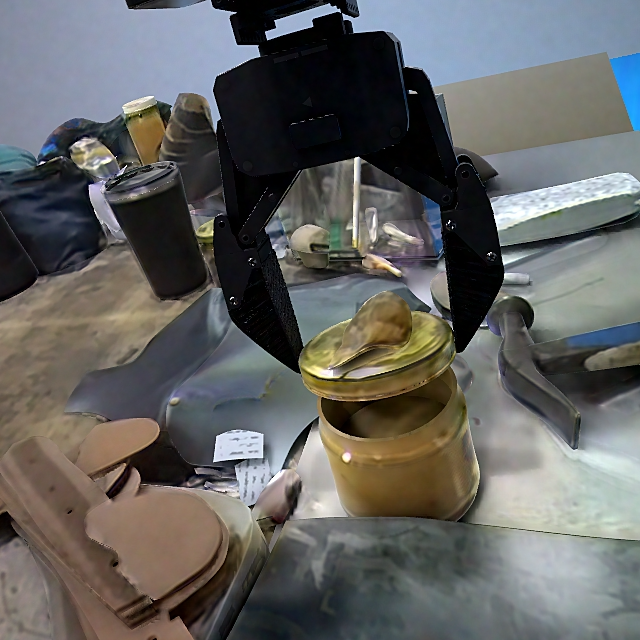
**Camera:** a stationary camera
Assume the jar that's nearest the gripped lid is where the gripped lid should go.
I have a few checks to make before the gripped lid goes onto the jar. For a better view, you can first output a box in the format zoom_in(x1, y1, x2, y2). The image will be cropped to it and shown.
zoom_in(260, 220, 560, 520)
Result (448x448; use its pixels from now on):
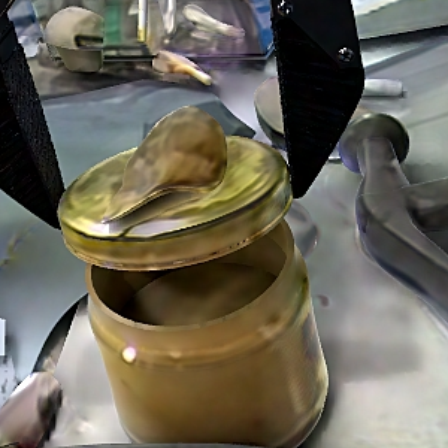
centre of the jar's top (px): [186, 253]
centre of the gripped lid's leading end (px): [175, 208]
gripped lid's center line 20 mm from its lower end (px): [164, 158]
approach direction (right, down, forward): [0.25, 0.83, 0.50]
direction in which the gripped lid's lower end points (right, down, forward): [0.23, 0.90, 0.37]
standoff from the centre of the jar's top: 2.13 cm
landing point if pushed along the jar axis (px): [187, 253]
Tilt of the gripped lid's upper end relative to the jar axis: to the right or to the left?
right
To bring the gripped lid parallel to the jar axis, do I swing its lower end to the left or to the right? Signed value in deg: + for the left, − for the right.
-2
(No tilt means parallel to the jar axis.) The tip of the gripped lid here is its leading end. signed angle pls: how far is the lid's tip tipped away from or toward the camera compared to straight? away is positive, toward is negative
-9°
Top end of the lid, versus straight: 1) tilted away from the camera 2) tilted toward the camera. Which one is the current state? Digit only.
1
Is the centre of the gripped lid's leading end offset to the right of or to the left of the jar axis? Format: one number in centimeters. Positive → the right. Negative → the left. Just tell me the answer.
0.01
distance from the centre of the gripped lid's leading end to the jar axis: 0.03 cm
